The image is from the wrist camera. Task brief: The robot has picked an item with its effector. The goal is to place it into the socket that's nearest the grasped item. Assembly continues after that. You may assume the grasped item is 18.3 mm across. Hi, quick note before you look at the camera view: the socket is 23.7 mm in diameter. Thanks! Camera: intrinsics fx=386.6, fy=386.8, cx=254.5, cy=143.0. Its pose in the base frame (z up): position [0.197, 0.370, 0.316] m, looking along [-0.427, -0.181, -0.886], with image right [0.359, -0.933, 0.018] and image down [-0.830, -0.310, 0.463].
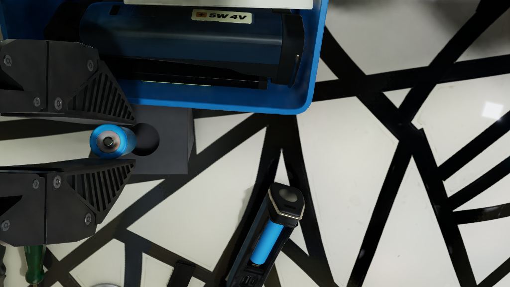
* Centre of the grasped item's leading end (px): [122, 140]
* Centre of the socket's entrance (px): [142, 139]
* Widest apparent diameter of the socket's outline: 35 px
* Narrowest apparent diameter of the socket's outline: 33 px
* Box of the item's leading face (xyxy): [108, 127, 136, 154]
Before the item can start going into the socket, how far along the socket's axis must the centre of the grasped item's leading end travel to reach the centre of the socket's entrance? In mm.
Unclear from nearly end-on: probably 0 to 20 mm. A side view would help.
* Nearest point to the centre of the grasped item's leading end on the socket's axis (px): [141, 140]
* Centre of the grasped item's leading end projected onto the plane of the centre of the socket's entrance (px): [124, 139]
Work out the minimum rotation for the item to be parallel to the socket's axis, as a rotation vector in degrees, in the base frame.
[0, -4, 0]
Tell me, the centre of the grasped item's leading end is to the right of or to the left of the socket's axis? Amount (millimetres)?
12.0 mm left
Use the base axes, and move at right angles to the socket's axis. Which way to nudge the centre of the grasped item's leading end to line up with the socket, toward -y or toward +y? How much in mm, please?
11.4 mm -y
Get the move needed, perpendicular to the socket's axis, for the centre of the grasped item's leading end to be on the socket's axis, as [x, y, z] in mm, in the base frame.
[3.2, -11.4, -2.1]
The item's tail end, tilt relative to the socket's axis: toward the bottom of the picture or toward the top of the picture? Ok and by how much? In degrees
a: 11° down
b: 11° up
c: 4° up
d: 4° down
c
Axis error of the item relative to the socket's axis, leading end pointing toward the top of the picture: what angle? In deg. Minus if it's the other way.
-4
